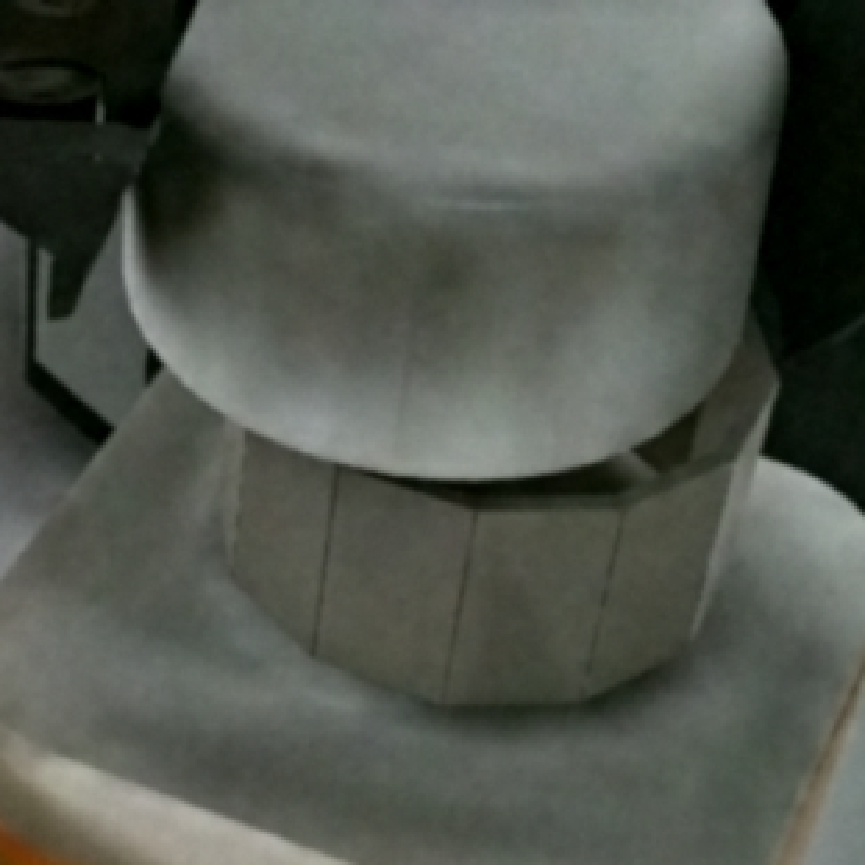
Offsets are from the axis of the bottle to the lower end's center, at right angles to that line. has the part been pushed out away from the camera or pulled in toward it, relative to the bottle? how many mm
pushed out away from the camera, 2 mm

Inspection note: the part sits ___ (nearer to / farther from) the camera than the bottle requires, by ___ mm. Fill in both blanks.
Farther from, 2 mm

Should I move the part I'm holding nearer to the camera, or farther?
I should move it nearer.

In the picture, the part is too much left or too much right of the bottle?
Too much left

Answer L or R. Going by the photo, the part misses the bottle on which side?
L

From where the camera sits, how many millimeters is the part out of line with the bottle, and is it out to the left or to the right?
6 mm, to the left
